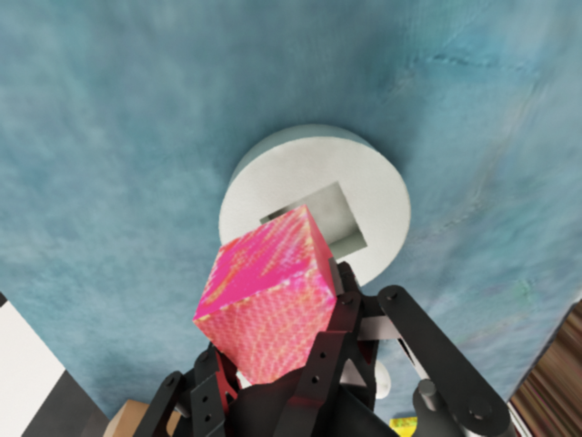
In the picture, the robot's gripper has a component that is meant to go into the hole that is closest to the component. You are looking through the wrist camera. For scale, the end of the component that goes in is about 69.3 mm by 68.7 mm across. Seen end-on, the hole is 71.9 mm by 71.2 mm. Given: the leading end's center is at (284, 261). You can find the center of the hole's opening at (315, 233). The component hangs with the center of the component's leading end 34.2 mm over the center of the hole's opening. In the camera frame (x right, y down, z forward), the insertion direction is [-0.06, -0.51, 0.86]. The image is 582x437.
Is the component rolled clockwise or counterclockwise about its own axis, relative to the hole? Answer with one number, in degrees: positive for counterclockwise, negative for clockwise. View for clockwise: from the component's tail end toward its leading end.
0.1
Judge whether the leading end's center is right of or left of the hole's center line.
left
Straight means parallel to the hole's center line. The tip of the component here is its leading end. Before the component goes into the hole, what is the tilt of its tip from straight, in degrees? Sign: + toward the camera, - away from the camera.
-5.2°
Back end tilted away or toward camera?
toward
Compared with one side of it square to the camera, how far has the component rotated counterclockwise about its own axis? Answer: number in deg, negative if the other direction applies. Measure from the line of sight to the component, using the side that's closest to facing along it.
27.4
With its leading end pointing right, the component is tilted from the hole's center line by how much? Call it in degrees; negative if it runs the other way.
0.6
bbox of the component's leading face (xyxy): [219, 202, 345, 309]
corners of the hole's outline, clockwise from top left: (257, 219), (338, 179), (368, 246), (297, 276)
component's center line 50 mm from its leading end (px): (285, 312)
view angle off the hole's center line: 34.9 degrees
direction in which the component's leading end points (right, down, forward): [-0.03, -0.43, 0.90]
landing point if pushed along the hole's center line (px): (283, 235)
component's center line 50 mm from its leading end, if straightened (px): (288, 317)
